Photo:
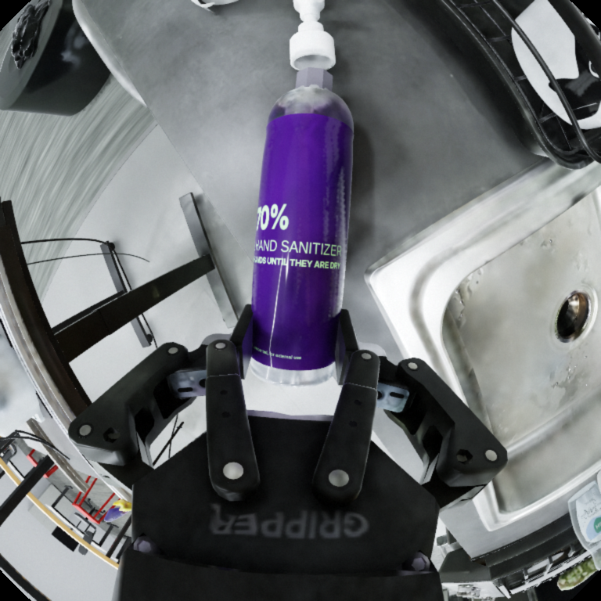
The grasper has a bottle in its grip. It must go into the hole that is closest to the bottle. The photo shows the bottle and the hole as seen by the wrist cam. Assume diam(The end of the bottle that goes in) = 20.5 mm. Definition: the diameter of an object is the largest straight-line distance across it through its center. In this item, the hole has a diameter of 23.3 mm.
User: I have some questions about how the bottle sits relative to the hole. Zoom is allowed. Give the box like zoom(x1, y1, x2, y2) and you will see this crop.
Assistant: zoom(240, 30, 450, 240)
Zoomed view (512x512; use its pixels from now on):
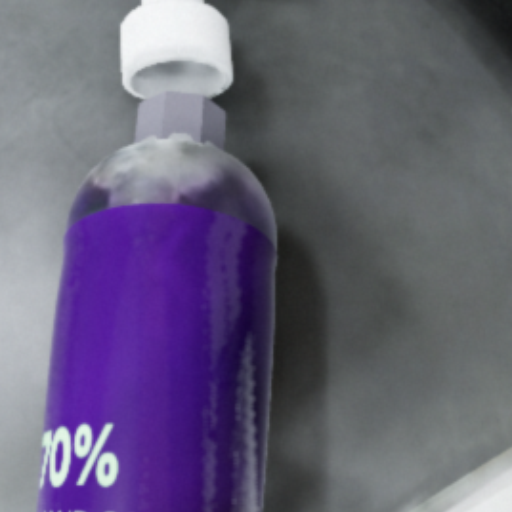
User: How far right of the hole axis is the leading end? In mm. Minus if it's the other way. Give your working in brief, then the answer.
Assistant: Leading end at x=181, y=116, hole at x=177, y=81
Gap along the axis ≈ 11.5 mm
Pushed straight in, it lands at x=178, y=78
Its miss has a component of 1.4 px right
Scale that way ≈ 4.12 px/mm
Offset = 1.4 / 4.12 = 0.3 mm
So: 0.3
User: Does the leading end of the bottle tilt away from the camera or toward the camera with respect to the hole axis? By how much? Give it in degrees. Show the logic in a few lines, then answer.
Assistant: If it were straight, the bottle would be seen about 64° from end-on
It's seen about 53° from end-on
Its tail end leans 64 - 53 = 11° toward the camera, so its leading end points away from the camera
So: Away, 11°
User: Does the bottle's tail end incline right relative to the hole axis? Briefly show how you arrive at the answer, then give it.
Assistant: Leading end at x=181, y=116
50 mm back along its center line: x=167, y=291
If it were straight, that would be at x=190, y=303
The difference has a component of 22.0 px left
At about 4.43 px/mm, that's 22.0 / 4.43 = 5.0 mm
Its tail end leans asin(5.0 / 50) = 6° that way, so its leading end points right
So: No
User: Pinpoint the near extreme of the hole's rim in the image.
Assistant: x=176, y=60
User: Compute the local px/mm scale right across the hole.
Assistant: 4.1
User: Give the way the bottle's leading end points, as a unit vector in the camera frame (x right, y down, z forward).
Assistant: [0.07, -0.98, -0.16]
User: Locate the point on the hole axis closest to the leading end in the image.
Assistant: x=180, y=119
